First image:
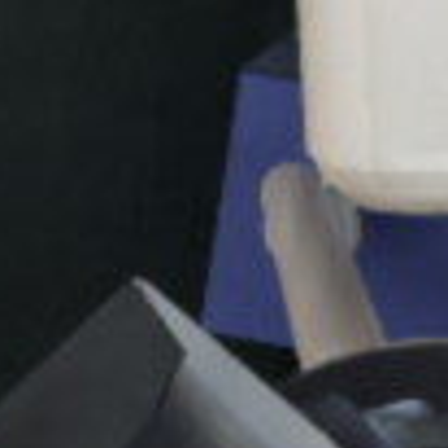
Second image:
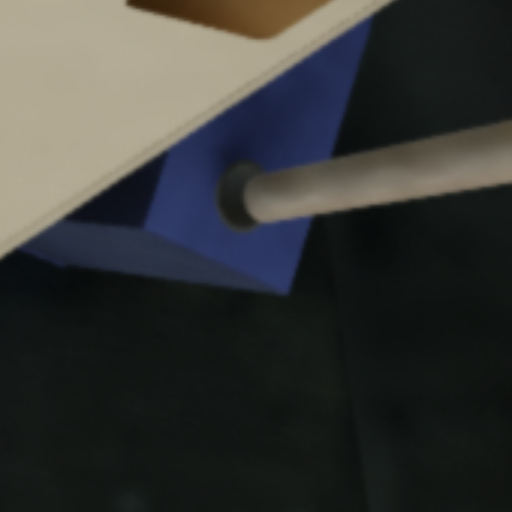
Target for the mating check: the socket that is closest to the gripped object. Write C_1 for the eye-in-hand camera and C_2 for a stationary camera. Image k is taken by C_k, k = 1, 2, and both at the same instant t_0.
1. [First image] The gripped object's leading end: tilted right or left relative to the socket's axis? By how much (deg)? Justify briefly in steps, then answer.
Leading end at (290, 189)
30 mm back along its center line: (333, 323)
If it were straight, that would be at (207, 275)
The difference has a component of 123.8 px right
At about 20.01 px/mm, that's 123.8 / 20.01 = 6.2 mm
Its rear end leans asin(6.2 / 30) = 12° that way, so its leading end points left
So: 12 deg left
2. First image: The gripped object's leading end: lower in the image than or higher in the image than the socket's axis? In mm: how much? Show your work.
Leading end at (290, 189), socket at (312, 226)
Gap along the axis ≈ 4.7 mm
Pushed straight in, it lands at (301, 178)
Its miss has a component of 47.9 px up in the image
Scale that way ≈ 17.09 px/mm
Offset = 47.9 / 17.09 = 2.8 mm
So: 2.8 mm higher
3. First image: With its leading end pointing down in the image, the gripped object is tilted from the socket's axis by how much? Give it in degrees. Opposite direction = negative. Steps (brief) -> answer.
Leading end at (290, 189)
30 mm back along its center line: (333, 323)
If it were straight, that would be at (207, 275)
The difference has a component of 47.2 px down in the image
At about 20.31 px/mm, that's 47.2 / 20.31 = 2.3 mm
Its rear end leans asin(2.3 / 30) = 4° that way, so its leading end points up in the image
So: -4
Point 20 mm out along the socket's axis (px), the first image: (263, 283)
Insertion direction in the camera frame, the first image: [0.14, -0.03, 0.99]
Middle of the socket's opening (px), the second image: (243, 196)
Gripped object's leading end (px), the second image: (254, 200)
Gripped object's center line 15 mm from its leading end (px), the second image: (409, 170)
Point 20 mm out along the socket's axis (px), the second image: (426, 210)
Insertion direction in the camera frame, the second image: [-0.54, -0.02, 0.84]
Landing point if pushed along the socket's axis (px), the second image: (214, 197)
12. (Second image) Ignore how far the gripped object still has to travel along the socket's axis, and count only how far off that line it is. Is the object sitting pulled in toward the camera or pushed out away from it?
Pulled in toward the camera, 2.9 mm.
